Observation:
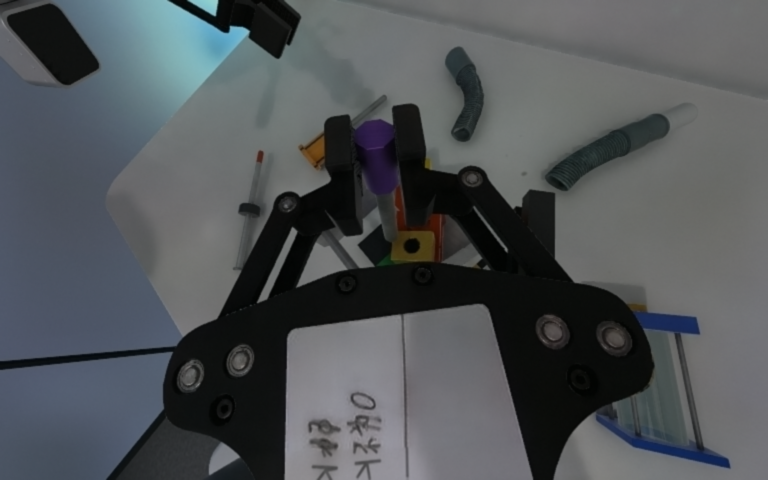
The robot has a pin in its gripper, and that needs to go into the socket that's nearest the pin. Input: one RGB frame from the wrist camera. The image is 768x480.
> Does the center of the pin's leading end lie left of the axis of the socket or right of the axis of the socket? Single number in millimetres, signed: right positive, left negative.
-11
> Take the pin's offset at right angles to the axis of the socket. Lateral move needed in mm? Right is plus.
11 mm
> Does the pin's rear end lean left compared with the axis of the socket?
no
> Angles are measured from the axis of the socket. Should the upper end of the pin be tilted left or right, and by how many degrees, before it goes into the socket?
Left, 10 degrees
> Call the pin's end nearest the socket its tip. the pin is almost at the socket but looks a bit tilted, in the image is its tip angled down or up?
its tip is angled down.
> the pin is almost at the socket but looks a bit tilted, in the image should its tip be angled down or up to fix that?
its tip should be angled up.
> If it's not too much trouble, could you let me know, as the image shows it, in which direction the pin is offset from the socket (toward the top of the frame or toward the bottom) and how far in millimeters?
Toward the top of the frame, 4 mm
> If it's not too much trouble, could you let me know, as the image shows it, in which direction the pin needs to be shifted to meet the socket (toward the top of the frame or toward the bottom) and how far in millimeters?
Toward the bottom of the frame, 4 mm
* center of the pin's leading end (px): (391, 238)
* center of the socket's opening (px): (411, 245)
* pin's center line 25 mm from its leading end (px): (388, 216)
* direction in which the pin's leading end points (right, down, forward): [0.10, 0.43, 0.89]
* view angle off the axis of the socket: 19°
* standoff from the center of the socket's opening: 4 mm
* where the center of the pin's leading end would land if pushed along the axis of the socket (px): (393, 240)
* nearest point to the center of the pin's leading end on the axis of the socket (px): (410, 243)
